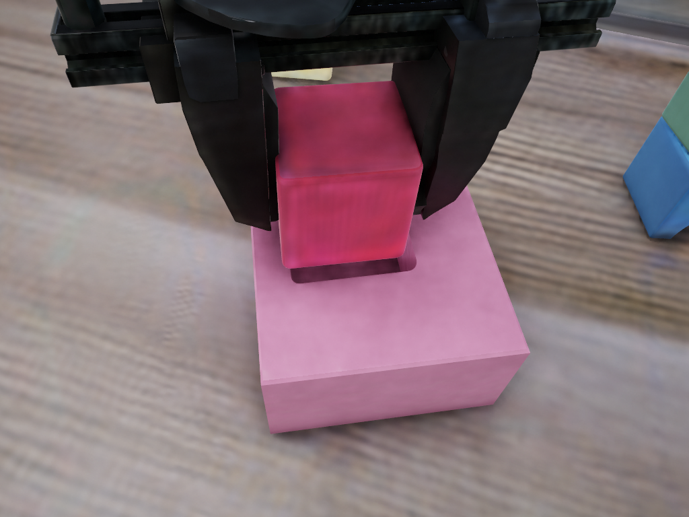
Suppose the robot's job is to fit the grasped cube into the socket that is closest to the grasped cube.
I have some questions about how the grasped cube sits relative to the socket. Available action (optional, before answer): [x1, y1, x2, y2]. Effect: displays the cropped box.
[180, 70, 470, 360]
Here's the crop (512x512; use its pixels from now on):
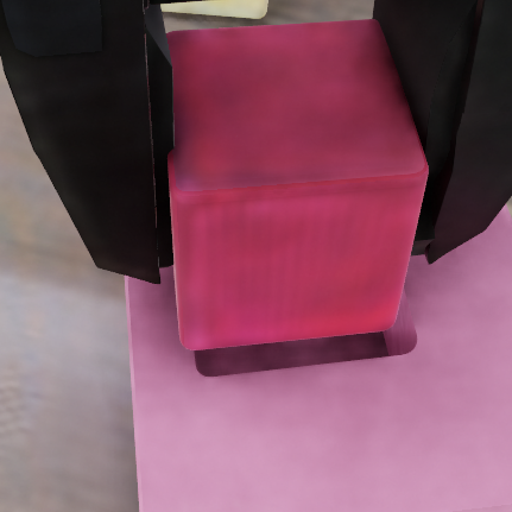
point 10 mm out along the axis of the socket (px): [297, 230]
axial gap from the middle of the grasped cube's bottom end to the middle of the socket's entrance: 6 mm
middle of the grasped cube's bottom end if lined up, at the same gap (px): [295, 251]
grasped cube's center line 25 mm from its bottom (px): [283, 125]
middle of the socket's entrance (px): [293, 275]

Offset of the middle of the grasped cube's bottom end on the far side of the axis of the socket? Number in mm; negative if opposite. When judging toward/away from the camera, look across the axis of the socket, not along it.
-2

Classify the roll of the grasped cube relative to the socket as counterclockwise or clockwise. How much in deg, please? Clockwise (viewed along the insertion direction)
clockwise, 1°
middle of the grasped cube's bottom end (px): [276, 260]
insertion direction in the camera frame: [-0.05, 0.58, 0.81]
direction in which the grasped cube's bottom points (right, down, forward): [-0.04, 0.60, 0.80]
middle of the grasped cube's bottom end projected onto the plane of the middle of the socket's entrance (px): [275, 284]

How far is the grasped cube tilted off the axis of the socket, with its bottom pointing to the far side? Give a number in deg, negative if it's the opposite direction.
-1

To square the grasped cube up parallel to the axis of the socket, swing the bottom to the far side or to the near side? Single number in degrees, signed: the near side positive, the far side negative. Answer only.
-1
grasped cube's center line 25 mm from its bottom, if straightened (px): [284, 129]
